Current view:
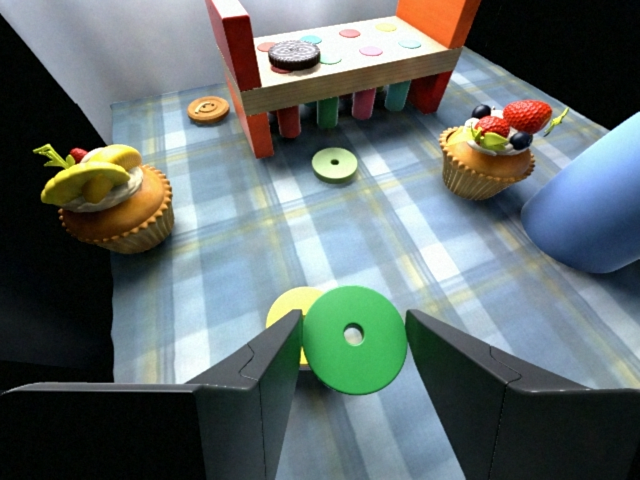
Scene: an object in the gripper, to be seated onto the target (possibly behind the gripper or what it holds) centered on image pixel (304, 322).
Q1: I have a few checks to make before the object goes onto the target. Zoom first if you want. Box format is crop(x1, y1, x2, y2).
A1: crop(140, 160, 460, 480)
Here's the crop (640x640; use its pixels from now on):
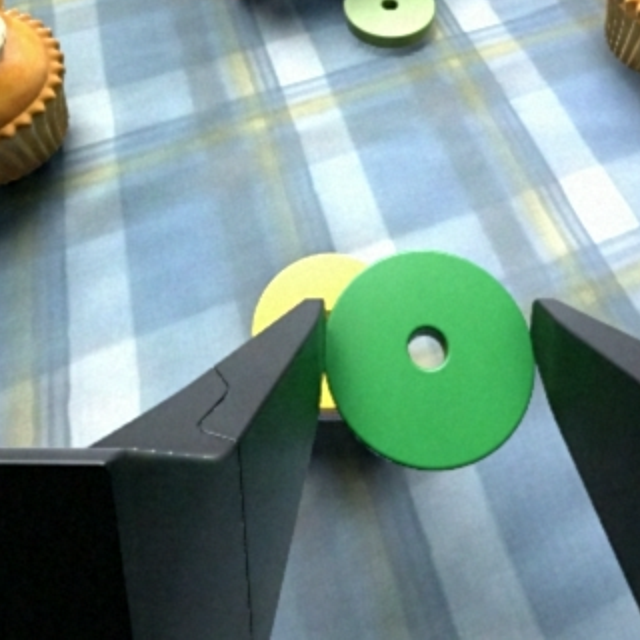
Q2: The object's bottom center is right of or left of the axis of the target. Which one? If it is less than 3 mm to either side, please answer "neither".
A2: Right
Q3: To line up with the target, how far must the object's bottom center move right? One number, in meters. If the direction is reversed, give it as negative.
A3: -0.022
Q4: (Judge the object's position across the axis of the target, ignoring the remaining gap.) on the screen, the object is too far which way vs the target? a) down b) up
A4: a
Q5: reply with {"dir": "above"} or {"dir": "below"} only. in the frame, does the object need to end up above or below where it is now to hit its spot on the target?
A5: {"dir": "above"}
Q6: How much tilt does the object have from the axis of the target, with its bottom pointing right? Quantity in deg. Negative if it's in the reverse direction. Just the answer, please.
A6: 1
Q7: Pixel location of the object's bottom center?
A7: (424, 355)
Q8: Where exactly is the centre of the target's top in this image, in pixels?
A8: (329, 325)
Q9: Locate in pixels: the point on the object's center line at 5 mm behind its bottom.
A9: (426, 350)
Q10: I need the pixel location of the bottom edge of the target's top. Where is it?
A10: (326, 410)
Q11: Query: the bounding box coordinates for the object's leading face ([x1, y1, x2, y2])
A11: [325, 261, 525, 472]
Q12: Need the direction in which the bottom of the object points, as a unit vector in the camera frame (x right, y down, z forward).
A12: [0.02, 0.54, 0.84]
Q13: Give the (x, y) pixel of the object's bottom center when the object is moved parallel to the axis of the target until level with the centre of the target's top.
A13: (411, 382)
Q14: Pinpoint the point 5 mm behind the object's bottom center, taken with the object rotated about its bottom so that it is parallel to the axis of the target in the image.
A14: (427, 350)
